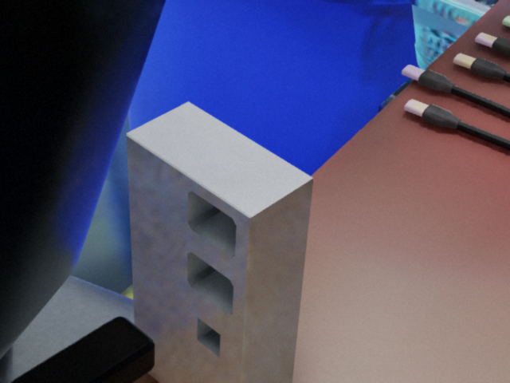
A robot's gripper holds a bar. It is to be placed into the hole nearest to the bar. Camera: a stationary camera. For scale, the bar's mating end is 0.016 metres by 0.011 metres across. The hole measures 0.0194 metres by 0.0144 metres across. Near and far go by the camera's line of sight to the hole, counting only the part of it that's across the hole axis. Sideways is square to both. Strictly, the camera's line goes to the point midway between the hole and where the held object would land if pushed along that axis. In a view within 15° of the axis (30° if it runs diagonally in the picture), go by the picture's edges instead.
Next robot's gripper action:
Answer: Shift the bar 2.1 mm toward the top of the picture and 3.5 mm to the near side. Then guide it straight in.
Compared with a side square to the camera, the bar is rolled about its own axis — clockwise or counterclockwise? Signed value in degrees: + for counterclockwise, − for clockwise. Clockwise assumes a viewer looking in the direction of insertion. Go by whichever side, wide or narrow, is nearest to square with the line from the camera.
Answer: 35
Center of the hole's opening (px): (209, 283)
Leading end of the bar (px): (139, 339)
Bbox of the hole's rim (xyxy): [187, 249, 233, 317]
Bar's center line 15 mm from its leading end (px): (97, 366)
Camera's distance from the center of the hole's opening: 30.0 cm
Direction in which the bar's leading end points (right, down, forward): [0.70, -0.41, 0.59]
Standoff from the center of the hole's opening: 27.0 mm
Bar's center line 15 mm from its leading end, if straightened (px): (97, 367)
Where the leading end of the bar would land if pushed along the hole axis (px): (208, 292)
